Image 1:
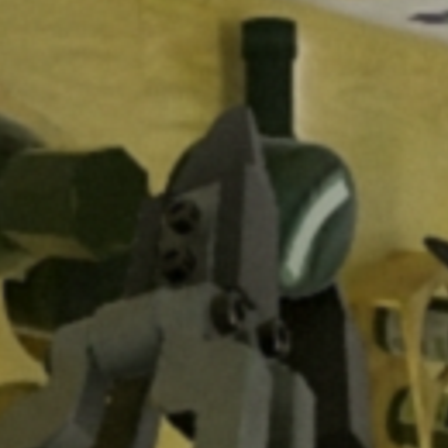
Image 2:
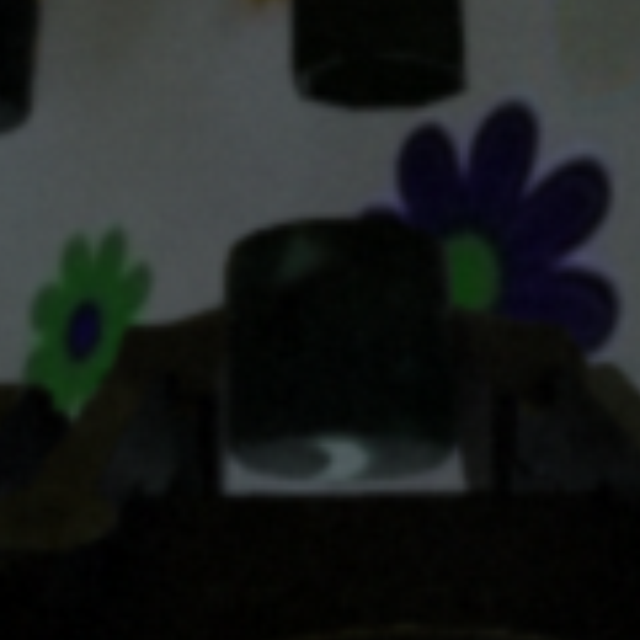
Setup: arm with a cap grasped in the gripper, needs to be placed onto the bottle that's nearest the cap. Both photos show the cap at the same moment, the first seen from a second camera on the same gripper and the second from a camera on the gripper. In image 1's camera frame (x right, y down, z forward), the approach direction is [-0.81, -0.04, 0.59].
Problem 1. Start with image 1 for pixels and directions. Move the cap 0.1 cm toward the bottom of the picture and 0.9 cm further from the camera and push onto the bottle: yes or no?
No. That move goes the wrong way. Tilt the cap's rear end 5.3° toward the top of the picture and 4.5° further from the camera, pivoting on its leading end. Move the cap 0.1 cm toward the bottom of the picture and 0.9 cm nearer to the camera. Then guide it straight on.
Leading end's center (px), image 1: (213, 203)
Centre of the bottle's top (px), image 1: (111, 202)
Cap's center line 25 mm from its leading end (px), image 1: (301, 219)
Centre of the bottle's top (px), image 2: (380, 84)
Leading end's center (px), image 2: (336, 249)
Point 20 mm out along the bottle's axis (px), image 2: (385, 222)
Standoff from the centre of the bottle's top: 2.2 cm
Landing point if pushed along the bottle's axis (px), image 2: (334, 98)
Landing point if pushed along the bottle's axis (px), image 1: (141, 200)
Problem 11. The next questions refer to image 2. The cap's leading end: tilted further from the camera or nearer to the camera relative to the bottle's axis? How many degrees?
Further, 6.9°
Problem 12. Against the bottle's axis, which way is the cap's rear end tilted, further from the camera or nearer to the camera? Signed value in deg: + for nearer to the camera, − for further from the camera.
6.9
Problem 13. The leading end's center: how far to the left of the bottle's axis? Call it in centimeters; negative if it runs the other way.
0.7
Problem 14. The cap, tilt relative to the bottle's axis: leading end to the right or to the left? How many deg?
Left, 0.5°
